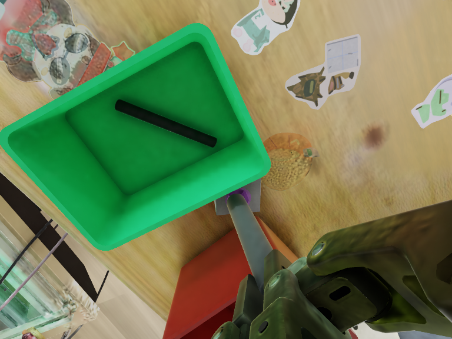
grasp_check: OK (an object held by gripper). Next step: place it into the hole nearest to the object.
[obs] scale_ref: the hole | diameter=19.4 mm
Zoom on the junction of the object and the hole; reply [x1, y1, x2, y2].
[190, 160, 290, 260]
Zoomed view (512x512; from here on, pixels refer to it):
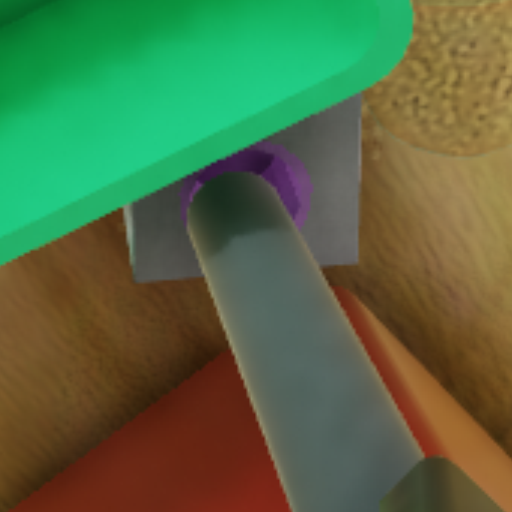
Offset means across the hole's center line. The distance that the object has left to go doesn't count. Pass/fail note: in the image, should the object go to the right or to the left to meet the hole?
To the right
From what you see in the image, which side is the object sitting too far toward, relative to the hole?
The left
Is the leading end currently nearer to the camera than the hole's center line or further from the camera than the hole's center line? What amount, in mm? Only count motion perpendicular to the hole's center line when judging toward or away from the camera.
nearer, 6.8 mm
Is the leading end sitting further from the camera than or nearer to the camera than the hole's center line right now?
nearer
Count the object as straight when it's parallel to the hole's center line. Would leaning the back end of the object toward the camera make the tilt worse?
Yes
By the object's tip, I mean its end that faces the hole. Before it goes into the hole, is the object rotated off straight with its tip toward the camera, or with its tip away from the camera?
It's rotated with its tip away from the camera.
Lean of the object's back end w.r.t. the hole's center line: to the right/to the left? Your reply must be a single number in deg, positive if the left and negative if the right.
-4
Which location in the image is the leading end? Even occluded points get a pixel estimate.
(232, 212)
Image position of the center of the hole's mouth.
(245, 199)
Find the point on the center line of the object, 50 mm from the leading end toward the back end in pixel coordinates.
(302, 364)
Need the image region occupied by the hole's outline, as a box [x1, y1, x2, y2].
[190, 150, 300, 247]
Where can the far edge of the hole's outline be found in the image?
(259, 245)
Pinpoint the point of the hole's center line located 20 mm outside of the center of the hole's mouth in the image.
(265, 260)
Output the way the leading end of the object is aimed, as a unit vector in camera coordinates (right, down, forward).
[-0.15, -0.28, 0.95]
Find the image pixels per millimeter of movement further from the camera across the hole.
4.9
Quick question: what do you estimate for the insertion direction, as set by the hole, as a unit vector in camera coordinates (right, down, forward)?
[-0.11, -0.39, 0.91]
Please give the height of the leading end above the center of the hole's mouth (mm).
14.0 mm
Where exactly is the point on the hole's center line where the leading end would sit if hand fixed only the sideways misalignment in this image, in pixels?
(258, 241)
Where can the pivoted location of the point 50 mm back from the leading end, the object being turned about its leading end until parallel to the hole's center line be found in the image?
(288, 403)
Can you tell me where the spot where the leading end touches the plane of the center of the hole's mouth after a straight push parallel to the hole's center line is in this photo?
(221, 171)
